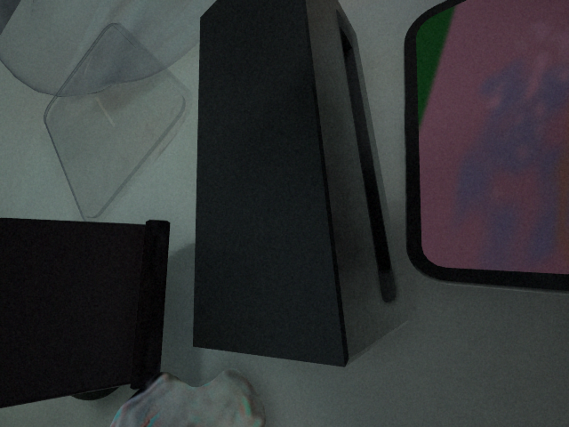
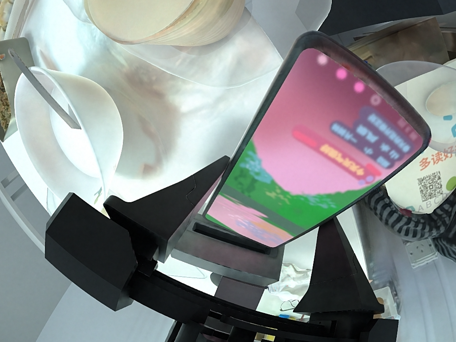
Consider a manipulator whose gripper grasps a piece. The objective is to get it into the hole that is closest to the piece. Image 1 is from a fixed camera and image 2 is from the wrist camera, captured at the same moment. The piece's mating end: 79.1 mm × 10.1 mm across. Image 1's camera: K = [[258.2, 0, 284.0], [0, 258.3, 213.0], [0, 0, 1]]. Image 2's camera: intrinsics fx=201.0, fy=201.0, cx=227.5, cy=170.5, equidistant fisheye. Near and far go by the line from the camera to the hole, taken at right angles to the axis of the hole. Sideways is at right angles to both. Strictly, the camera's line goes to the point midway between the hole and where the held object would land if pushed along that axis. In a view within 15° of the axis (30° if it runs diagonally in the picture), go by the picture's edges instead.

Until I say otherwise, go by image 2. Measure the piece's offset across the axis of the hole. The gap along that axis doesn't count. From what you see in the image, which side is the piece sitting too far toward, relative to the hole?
The right
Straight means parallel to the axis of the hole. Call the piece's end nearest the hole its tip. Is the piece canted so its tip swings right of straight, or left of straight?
Left
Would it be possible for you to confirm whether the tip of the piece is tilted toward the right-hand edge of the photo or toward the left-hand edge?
It is tilted toward the left-hand edge.
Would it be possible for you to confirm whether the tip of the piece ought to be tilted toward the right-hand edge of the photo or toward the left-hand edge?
It ought to be tilted toward the right-hand edge.
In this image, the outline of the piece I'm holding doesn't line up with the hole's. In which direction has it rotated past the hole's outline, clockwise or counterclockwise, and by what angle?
Clockwise, 3°.
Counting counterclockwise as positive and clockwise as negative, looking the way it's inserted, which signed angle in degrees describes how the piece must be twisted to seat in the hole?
3°
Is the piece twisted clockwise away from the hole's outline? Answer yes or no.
Yes
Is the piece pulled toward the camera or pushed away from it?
pushed
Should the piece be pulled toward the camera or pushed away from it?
pulled
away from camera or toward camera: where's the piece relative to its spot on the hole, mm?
away from camera, 6.0 mm
